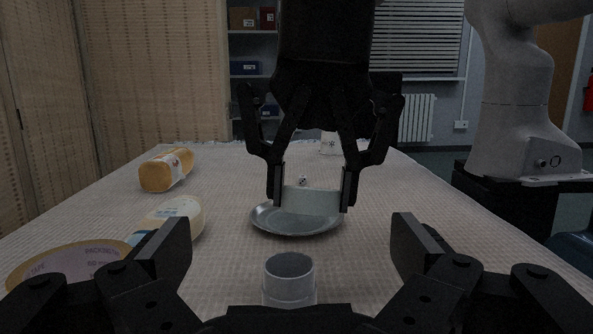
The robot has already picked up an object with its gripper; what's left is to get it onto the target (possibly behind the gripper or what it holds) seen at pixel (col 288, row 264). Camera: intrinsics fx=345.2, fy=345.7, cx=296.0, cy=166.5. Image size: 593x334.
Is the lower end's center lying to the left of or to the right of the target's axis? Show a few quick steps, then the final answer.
Lower end at (309, 212), target at (288, 264)
Gap along the axis ≈ 41.5 mm
Pushed straight on, it lands at (309, 255)
Its miss has a component of 20.4 px right
Scale that way ≈ 1.12 px/mm
Offset = 20.4 / 1.12 = 18.2 mm
So: Right

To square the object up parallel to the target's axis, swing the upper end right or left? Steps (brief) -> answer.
Lower end at (309, 212)
20 mm back along its center line: (311, 190)
If it were straight, that would be at (309, 191)
The difference has a component of 2.1 px right
At about 1.14 px/mm, that's 2.1 / 1.14 = 1.8 mm
Its upper end leans asin(1.8 / 20) = 5° that way, so its lower end points left
So: Left

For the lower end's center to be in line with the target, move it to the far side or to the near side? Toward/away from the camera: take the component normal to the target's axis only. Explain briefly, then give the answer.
Lower end at (309, 212), target at (288, 264)
Gap along the axis ≈ 41.5 mm
Pushed straight on, it lands at (309, 255)
Its miss has a component of 9.0 px to the far side
Scale that way ≈ 0.59 px/mm
Offset = 9.0 / 0.59 = 15.3 mm
So: Near side

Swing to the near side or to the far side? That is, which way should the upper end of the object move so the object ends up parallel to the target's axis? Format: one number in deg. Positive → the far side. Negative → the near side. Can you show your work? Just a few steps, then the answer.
If it were straight, the object would be seen about 67° from end-on
It's seen about 85° from end-on
Its upper end leans 85 - 67 = 18° to the far side, so its lower end points to the near side
So: -18
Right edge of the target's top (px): (314, 264)
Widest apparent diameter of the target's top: 51 px
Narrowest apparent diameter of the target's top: 27 px
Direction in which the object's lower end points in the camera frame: [-0.09, 1.00, -0.04]
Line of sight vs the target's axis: 59°
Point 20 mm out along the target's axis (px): (288, 243)
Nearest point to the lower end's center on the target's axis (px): (288, 220)
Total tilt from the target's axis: 18°
